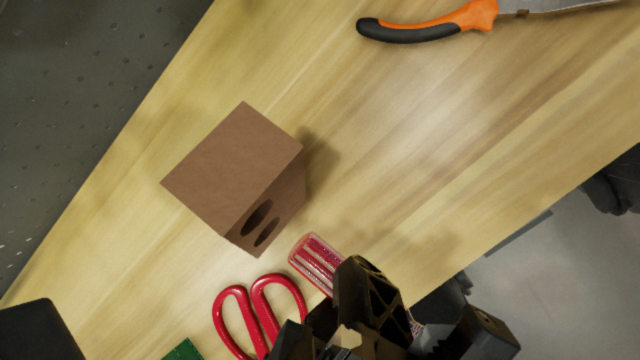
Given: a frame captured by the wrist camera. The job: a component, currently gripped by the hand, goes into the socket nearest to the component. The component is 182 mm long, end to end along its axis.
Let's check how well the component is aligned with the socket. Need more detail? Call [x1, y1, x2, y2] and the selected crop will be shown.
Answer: [220, 150, 350, 280]
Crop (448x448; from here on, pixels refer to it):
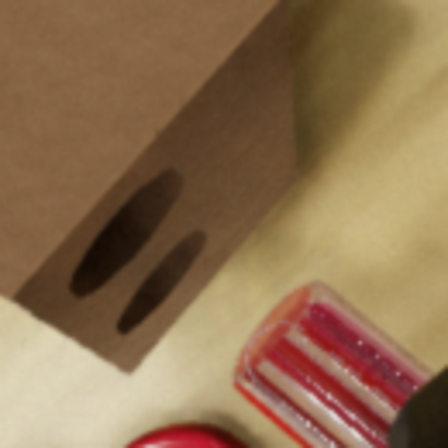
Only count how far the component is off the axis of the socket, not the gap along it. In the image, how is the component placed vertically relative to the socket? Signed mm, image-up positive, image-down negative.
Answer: +2.4 mm
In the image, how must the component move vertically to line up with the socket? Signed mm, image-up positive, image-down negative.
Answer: -2.4 mm
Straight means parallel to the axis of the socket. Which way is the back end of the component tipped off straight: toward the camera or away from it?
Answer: The back end is tipped toward the camera.
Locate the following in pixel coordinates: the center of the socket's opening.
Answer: [129, 231]
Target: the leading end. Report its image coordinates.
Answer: [270, 327]
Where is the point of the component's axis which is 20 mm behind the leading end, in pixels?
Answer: [368, 408]
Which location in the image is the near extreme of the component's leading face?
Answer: [257, 316]
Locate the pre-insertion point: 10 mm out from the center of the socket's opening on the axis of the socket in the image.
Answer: [176, 270]
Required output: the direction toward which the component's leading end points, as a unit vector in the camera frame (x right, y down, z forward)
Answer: [-0.77, -0.56, 0.30]
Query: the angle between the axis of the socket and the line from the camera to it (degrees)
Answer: 75.3°
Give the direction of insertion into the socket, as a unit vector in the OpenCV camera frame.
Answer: [-0.78, -0.60, 0.18]
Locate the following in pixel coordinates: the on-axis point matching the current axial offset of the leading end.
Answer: [259, 338]
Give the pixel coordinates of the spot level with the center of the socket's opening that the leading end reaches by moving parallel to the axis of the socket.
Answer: [141, 221]
